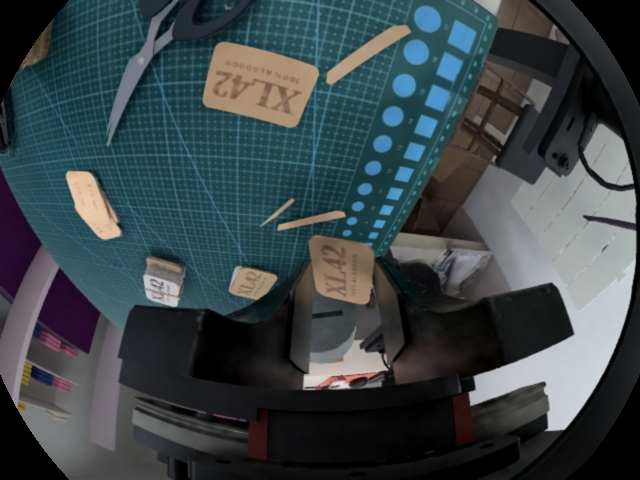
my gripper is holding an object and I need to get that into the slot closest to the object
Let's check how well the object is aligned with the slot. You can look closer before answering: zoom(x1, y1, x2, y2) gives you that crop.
zoom(250, 180, 440, 370)
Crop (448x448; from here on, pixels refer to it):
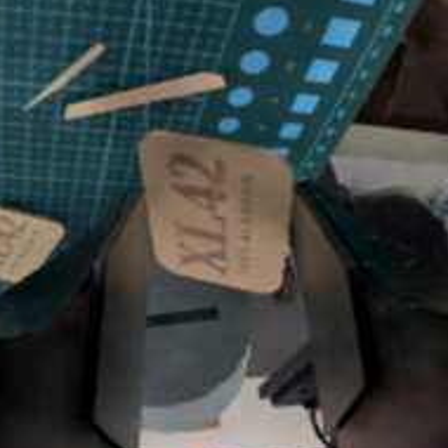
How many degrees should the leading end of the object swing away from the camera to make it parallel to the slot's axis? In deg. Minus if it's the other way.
+7
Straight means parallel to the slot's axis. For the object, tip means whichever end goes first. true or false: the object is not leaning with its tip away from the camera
true
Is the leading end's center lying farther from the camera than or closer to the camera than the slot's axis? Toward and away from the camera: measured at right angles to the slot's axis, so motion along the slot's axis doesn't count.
Closer
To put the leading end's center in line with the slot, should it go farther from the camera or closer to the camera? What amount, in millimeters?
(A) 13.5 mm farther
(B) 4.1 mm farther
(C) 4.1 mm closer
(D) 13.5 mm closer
B
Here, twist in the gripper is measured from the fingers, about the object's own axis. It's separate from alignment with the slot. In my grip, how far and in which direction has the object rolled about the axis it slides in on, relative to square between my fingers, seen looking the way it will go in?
19° clockwise
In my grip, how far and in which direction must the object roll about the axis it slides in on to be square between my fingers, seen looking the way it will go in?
19° counterclockwise
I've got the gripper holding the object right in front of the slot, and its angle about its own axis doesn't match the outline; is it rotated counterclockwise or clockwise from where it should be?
It's rotated 25° clockwise from where it should be.
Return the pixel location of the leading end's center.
(218, 281)
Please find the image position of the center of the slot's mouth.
(160, 319)
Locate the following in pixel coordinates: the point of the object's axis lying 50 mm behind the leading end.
(214, 168)
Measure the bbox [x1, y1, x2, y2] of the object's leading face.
[166, 267, 271, 295]
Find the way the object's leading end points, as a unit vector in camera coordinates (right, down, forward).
[0.09, 0.74, 0.66]
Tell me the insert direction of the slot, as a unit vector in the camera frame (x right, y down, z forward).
[0.08, 0.66, 0.75]
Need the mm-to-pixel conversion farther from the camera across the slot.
2.4
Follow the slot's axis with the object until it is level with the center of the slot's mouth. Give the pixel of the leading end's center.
(217, 324)
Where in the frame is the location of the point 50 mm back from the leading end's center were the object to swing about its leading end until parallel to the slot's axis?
(218, 185)
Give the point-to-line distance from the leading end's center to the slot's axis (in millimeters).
21.1 mm
